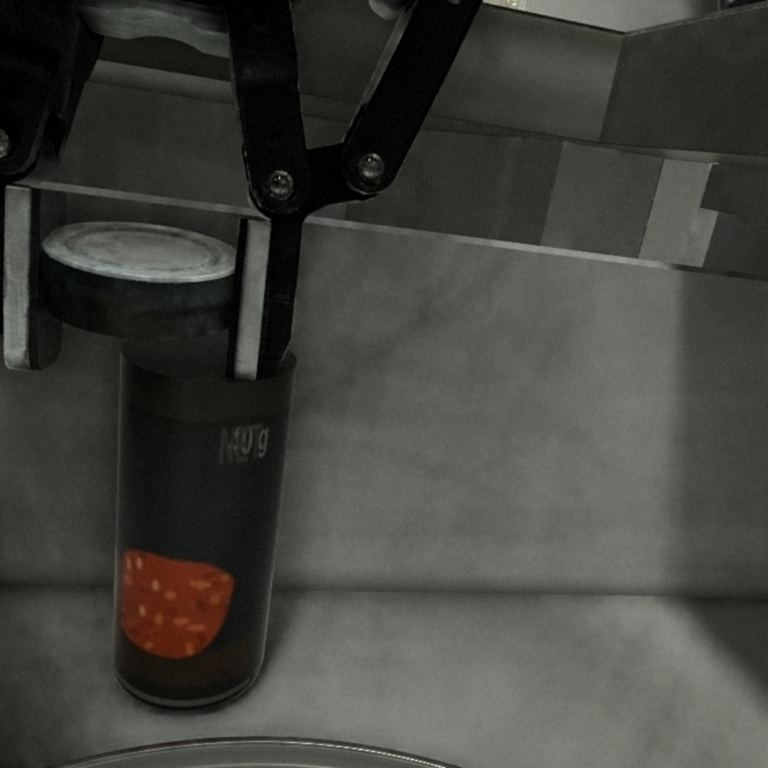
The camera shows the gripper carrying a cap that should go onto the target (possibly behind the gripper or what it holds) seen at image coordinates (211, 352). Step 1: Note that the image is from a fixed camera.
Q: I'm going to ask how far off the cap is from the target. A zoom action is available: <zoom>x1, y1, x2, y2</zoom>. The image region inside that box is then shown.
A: <zoom>0, 130, 440, 570</zoom>
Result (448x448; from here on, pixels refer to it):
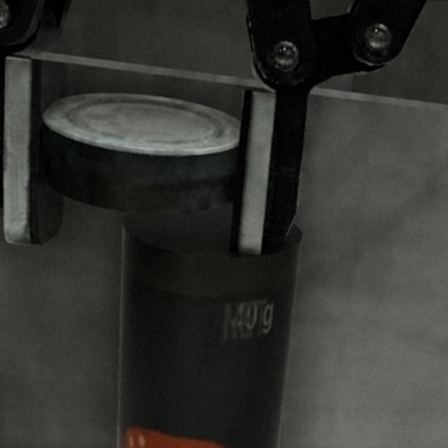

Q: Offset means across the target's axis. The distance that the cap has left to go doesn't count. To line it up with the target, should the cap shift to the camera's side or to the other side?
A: the other side

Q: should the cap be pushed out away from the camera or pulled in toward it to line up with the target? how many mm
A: pushed out away from the camera, 3.3 mm

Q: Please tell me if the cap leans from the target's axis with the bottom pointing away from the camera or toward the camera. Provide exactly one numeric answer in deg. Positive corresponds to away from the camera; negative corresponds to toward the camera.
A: +5

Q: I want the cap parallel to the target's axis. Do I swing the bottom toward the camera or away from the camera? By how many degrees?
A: toward, 5°

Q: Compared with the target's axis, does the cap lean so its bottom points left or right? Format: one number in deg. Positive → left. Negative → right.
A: +1
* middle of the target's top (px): (215,226)
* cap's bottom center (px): (146,177)
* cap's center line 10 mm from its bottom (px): (148,132)
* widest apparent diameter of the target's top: 181 px
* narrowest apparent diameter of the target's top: 55 px
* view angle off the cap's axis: 70°
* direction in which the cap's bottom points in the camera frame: [-0.18, 0.90, 0.40]
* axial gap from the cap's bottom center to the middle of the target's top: 11.1 mm
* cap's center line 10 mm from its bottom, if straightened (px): (148,131)
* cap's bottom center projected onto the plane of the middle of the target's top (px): (144,226)
